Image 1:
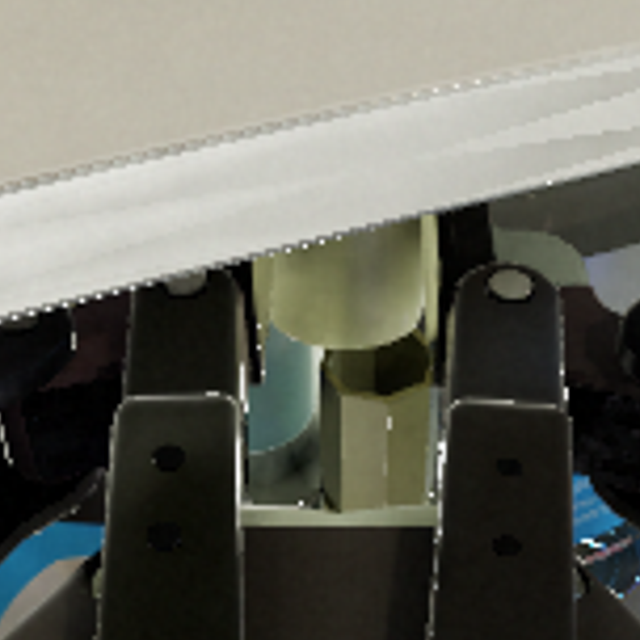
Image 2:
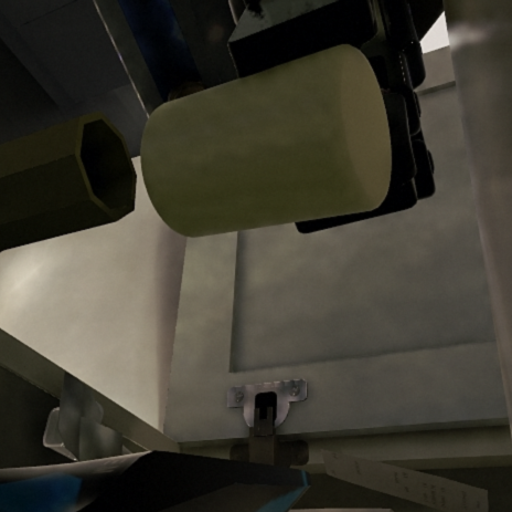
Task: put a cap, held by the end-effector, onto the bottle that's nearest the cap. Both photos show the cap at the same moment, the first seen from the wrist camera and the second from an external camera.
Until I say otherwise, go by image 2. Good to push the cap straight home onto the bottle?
No. Tilt the cap's tail end 3° toward the top of the picture and 11° to the far side, pivoting on its leading end. Shift the cap 4.7 mm toward the top of the picture and 3.8 mm to the near side. Then push it straight on.

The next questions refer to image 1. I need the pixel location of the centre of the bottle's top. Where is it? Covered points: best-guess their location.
(380,360)

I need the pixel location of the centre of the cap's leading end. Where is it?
(345,314)

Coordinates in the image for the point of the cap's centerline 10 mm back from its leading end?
(346,258)

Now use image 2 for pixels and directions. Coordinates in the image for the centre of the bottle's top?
(108,165)

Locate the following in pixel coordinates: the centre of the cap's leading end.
(180,171)

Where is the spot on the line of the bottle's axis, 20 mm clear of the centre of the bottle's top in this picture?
(208,135)

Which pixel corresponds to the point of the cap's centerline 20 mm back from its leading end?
(280,149)

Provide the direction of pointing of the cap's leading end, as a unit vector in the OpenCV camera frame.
[-0.81, 0.09, 0.58]

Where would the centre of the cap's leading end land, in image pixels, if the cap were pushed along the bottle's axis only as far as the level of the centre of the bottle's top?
(125,187)

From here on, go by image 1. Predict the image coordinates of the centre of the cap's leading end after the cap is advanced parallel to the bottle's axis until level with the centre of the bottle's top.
(346,368)

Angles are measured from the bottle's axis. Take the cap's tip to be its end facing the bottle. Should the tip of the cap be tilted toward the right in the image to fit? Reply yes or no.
yes

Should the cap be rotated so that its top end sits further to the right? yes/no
no
